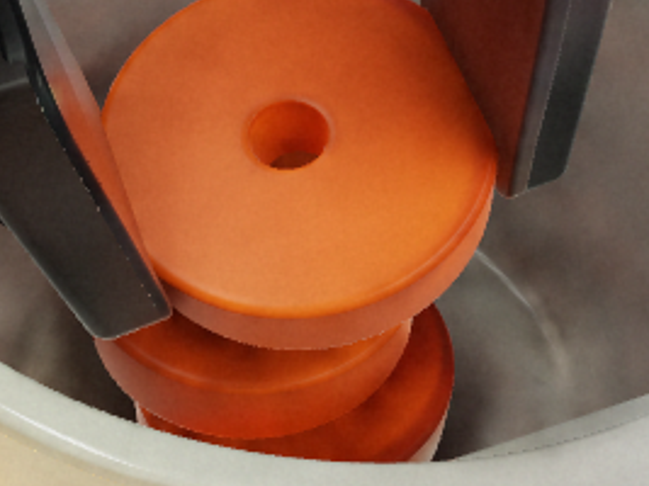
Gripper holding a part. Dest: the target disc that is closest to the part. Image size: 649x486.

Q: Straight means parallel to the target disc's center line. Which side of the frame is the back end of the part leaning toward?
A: Left

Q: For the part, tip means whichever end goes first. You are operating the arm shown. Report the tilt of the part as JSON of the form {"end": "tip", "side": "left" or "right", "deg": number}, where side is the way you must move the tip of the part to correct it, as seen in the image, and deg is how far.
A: {"end": "tip", "side": "left", "deg": 7}

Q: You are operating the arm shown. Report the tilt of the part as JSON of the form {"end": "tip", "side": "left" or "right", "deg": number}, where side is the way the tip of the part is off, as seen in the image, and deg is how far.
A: {"end": "tip", "side": "right", "deg": 7}

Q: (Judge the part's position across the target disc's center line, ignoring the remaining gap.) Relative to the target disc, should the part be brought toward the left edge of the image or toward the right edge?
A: It should be brought toward the left edge.

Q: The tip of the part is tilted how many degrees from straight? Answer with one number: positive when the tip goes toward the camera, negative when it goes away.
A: -17°

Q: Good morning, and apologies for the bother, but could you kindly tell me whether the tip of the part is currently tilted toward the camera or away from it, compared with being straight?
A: Away

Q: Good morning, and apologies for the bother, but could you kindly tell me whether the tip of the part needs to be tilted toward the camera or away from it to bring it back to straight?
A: Toward

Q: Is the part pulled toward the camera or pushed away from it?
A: pulled

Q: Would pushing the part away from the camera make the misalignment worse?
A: No

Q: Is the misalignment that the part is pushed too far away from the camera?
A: No
